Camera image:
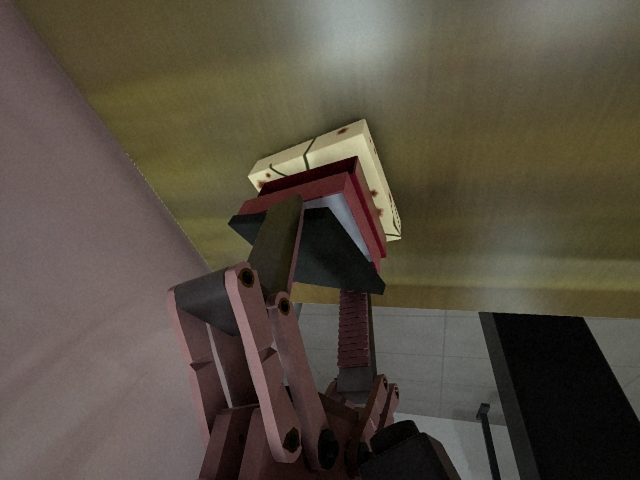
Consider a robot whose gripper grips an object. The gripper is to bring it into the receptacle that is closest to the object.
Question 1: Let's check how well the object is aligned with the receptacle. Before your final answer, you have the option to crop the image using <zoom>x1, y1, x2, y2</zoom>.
<zoom>140, 40, 440, 340</zoom>
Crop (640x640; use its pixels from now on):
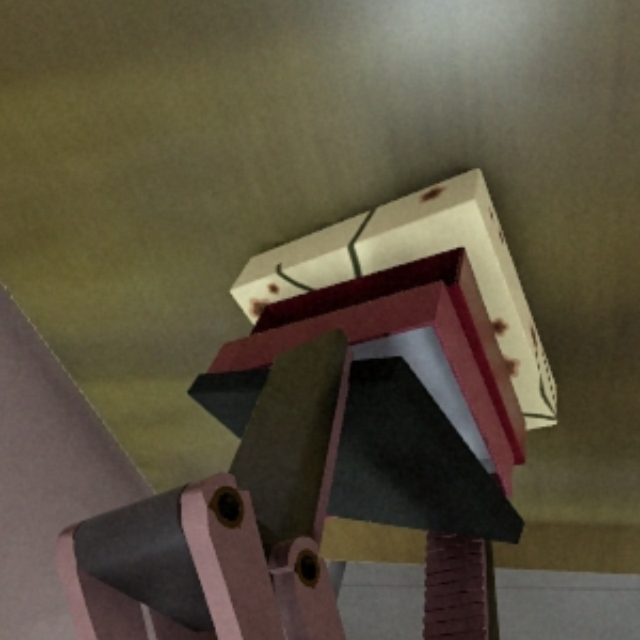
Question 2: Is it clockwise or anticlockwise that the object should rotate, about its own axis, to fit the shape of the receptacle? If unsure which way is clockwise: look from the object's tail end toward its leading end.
Clockwise
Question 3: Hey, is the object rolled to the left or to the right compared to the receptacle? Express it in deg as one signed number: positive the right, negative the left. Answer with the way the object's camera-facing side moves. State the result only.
-5
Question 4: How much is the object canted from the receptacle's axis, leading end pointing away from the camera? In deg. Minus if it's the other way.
-16
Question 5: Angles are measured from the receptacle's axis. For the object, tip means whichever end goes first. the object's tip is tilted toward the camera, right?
yes
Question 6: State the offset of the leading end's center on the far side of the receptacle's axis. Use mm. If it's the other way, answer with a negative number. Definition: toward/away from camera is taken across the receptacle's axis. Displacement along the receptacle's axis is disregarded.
-17.3
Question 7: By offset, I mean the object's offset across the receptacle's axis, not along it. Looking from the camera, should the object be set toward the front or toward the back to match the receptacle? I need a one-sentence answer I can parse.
It should be set toward the back.
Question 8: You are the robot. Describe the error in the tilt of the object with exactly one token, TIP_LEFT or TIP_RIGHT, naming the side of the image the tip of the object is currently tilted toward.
TIP_RIGHT
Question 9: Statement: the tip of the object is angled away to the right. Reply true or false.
true
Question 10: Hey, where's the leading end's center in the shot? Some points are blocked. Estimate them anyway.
[361, 446]
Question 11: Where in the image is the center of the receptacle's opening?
[362, 441]
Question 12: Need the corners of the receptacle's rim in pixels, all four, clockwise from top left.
[205, 382], [432, 324], [508, 495], [316, 519]
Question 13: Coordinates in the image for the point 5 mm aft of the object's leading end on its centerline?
[354, 460]
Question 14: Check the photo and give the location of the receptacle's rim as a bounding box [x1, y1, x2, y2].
[205, 324, 508, 519]
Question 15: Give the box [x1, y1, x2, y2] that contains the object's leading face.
[198, 354, 526, 522]
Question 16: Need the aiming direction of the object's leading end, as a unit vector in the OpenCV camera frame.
[0.38, -0.81, 0.45]
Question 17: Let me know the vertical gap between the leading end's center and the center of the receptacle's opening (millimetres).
17.4
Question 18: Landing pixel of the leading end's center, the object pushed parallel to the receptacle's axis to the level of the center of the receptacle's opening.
[371, 408]
